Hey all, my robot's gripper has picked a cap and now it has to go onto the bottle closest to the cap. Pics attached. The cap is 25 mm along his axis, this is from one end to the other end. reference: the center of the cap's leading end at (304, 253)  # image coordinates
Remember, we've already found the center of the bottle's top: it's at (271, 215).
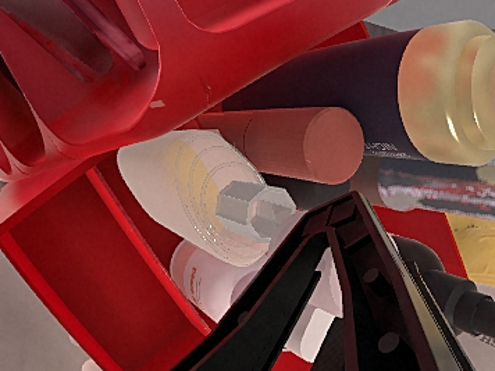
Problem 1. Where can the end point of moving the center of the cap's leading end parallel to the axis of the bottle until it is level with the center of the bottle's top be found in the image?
(265, 238)

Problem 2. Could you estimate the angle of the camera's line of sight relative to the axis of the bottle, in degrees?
33 degrees

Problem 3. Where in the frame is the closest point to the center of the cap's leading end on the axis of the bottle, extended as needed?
(311, 227)

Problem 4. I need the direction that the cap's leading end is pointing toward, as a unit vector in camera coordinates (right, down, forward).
[-0.55, -0.11, 0.83]

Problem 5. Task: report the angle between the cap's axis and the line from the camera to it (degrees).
36 degrees

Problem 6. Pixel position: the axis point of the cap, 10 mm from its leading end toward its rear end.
(329, 261)

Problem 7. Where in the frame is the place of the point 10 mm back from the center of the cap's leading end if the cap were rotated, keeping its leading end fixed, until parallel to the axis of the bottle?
(330, 262)

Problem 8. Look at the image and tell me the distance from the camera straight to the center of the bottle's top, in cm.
12.8 cm
